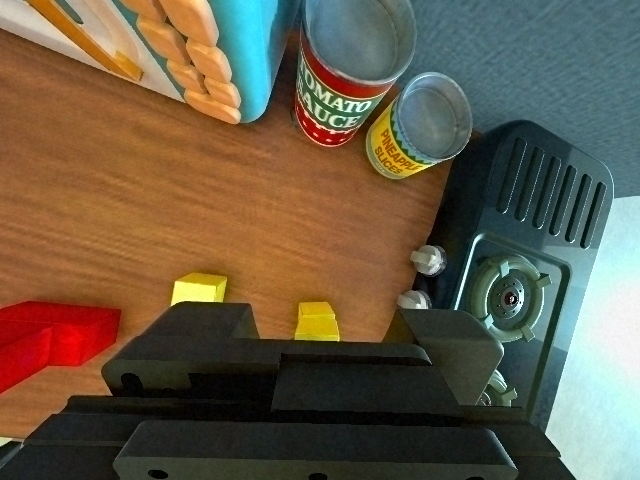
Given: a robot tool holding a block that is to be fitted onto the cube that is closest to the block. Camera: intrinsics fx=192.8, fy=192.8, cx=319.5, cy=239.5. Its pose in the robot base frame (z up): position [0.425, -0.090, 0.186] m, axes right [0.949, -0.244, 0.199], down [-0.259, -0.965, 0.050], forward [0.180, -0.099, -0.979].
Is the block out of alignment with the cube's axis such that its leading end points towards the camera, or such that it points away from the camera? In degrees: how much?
away, 8°
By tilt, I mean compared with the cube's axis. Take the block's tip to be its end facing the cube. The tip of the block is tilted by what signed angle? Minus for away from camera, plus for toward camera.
-8°
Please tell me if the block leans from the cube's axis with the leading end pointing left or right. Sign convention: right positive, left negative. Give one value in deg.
+9
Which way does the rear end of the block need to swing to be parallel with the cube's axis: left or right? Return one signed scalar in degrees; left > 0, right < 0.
-9
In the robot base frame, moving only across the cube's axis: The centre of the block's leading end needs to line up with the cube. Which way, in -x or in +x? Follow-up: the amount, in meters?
+x, 0.003 m
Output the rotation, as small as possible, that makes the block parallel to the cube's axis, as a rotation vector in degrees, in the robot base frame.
[8, 9, 0]
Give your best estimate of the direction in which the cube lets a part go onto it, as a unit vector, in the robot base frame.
[0.00, 0.00, -1.00]
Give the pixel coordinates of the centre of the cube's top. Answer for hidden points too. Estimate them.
(318, 331)
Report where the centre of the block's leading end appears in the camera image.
(316, 336)
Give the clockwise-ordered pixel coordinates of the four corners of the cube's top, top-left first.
(301, 315), (335, 313), (334, 347), (300, 350)
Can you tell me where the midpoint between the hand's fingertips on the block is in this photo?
(314, 342)
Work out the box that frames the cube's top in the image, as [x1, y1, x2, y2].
[300, 313, 335, 350]
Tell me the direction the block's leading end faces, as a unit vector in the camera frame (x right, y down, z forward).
[-0.01, 0.04, 1.00]
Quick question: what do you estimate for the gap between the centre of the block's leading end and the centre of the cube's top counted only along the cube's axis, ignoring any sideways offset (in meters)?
0.006 m
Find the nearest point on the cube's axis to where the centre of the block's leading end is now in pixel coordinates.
(319, 335)
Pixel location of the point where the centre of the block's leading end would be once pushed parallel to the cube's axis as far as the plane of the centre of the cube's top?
(315, 332)
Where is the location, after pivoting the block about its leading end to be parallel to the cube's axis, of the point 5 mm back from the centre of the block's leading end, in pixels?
(317, 339)
